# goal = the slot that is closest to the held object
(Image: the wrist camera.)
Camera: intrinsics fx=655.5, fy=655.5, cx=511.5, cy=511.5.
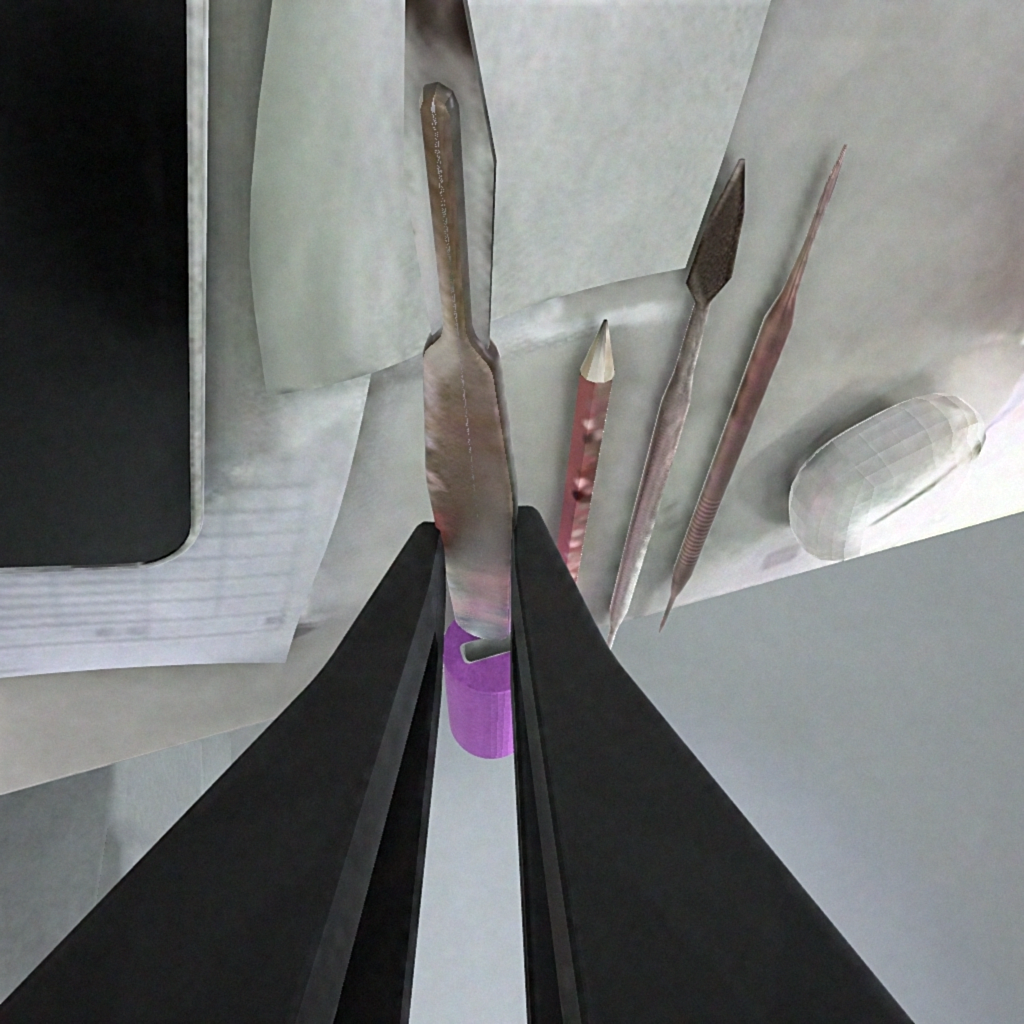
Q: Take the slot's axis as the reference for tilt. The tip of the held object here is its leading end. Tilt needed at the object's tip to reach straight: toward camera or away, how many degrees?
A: Toward, 18°

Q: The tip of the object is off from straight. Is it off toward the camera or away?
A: away

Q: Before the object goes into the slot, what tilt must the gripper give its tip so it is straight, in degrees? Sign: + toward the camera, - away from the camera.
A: +18°

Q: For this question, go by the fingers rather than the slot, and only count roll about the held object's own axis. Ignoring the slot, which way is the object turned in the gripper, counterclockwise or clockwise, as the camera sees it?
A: It's turned clockwise in the gripper.

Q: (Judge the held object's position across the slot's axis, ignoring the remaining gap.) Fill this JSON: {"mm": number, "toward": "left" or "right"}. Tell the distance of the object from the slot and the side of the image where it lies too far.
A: {"mm": 2.1, "toward": "left"}

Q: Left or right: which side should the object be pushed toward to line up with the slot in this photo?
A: right

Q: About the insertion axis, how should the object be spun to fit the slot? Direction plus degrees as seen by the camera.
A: CCW 34°

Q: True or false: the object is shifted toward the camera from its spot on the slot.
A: True

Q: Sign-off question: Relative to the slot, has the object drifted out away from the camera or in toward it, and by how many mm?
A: In toward the camera, 4.1 mm

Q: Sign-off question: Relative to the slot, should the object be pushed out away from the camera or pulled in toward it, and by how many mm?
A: Out away from the camera, 4.1 mm
